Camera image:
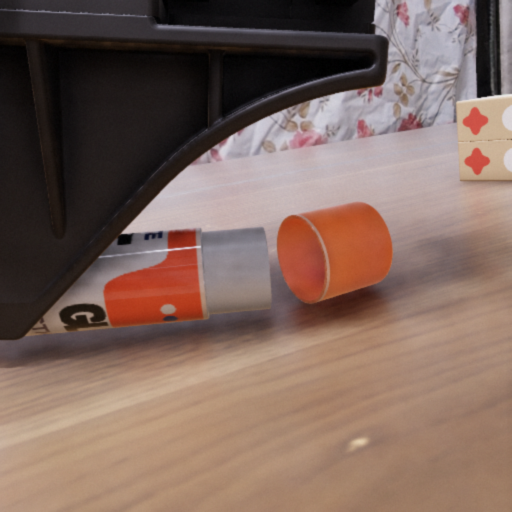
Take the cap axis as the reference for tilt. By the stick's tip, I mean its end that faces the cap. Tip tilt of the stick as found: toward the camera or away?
As found, the tip is tilted 23° toward the camera.
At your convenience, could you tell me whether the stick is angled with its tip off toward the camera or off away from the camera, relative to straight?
Toward
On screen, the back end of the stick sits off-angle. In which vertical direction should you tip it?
Down
